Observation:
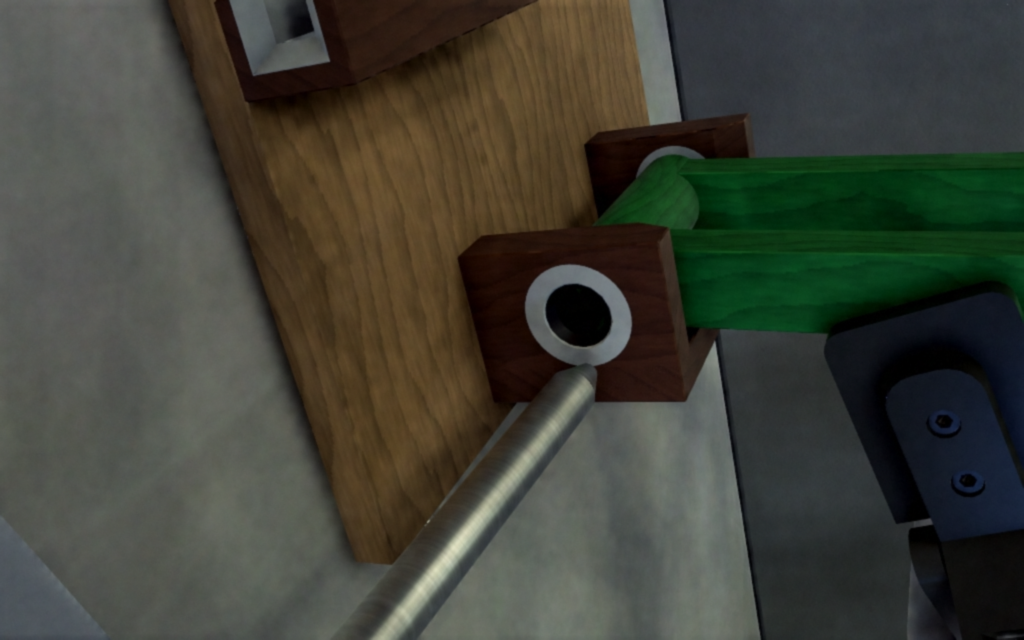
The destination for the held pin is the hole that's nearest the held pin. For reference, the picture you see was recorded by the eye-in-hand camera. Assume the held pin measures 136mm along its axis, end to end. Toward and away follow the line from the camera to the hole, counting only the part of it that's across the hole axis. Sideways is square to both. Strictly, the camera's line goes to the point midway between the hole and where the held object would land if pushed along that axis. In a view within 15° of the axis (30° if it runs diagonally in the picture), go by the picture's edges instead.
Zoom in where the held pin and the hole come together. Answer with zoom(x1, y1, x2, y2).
zoom(440, 210, 720, 490)
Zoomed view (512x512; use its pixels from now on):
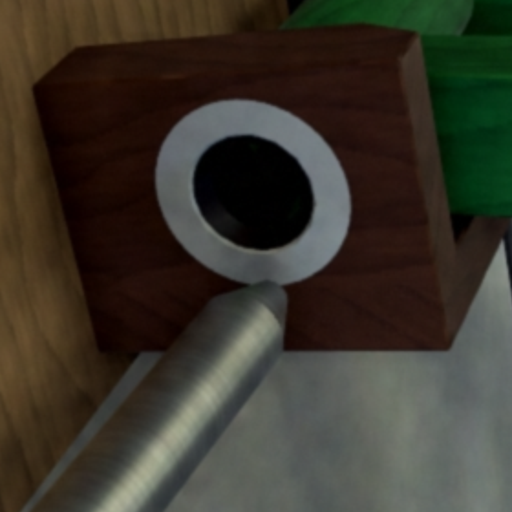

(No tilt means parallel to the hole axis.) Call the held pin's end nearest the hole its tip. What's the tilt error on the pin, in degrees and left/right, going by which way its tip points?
3° right

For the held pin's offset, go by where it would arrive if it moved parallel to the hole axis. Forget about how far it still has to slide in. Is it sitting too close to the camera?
No

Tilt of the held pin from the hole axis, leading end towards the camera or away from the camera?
towards

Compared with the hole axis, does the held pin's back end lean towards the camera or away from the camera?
away

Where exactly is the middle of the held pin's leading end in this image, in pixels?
(271, 294)

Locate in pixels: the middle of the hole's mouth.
(252, 193)

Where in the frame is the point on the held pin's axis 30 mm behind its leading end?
(143, 455)

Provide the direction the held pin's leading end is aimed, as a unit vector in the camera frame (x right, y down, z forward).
[0.45, -0.44, 0.78]

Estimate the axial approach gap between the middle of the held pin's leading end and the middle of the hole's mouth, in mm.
3.2 mm

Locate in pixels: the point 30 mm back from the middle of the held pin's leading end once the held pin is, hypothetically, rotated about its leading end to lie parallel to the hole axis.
(164, 453)

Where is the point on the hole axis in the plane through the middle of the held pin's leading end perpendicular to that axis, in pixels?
(241, 206)

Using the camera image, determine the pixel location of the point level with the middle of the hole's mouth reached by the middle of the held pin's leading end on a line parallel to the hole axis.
(281, 280)
